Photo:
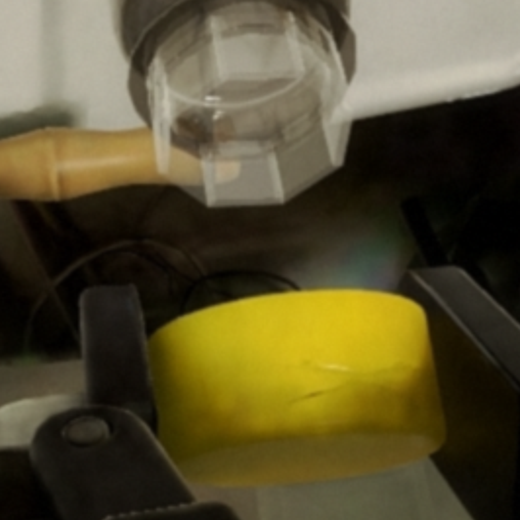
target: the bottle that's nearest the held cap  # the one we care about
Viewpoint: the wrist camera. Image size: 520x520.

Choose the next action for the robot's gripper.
Tilt the held cap's tail end 20.1 degrees toward the camera, pivoting on its leading end. Shift the held cap 2.4 mm away from the camera. Then push it straight on.
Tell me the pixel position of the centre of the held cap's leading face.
[282, 333]
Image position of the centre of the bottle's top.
[254, 143]
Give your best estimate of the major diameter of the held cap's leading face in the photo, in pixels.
281 px
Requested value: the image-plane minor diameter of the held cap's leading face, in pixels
75 px
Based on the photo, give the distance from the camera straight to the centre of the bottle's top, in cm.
18.7 cm
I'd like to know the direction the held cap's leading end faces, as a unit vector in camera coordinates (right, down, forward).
[-0.06, -0.93, 0.36]
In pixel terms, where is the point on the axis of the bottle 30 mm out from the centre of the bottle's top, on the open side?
[282, 307]
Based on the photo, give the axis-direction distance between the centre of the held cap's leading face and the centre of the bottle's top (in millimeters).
35.7 mm
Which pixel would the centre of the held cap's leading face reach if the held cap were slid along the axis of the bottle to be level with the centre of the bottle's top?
[247, 132]
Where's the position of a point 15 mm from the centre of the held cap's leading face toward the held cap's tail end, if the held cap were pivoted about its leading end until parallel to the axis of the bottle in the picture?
[300, 436]
